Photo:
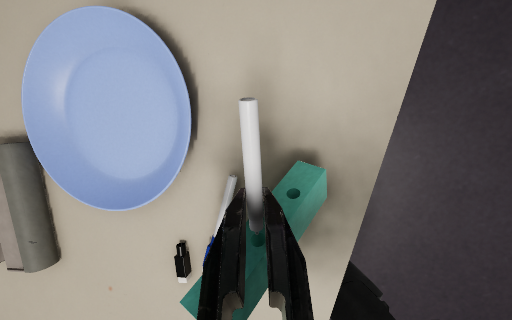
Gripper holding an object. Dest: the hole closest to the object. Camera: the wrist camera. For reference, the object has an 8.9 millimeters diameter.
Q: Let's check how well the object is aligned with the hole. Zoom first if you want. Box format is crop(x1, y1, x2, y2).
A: crop(210, 160, 310, 260)
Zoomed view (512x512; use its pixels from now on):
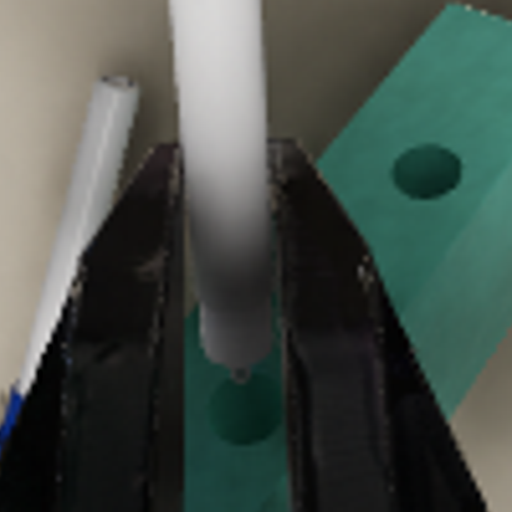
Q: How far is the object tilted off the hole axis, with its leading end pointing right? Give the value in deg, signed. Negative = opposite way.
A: -12
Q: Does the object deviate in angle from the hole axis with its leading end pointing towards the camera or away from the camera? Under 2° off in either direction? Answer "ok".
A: Towards
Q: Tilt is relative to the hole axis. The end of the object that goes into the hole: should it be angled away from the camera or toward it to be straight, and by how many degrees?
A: Away from the camera, 11°
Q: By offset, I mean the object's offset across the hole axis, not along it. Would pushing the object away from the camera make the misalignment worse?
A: No
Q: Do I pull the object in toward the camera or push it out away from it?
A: Push it out away from the camera, 2.4 mm.
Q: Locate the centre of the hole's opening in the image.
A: (246, 407)
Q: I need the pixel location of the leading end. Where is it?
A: (240, 381)
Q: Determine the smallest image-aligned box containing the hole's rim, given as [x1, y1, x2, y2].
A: [207, 372, 286, 445]
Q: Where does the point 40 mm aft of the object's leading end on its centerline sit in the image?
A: (220, 76)
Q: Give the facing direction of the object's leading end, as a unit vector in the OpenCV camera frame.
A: [0.05, 0.89, 0.45]
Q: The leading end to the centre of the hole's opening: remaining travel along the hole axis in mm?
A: 9.0 mm
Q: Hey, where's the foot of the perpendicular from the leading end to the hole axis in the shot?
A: (230, 365)
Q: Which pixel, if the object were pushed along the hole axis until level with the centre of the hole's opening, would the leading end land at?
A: (256, 423)
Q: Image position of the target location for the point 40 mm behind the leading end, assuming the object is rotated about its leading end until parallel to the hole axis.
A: (154, 144)
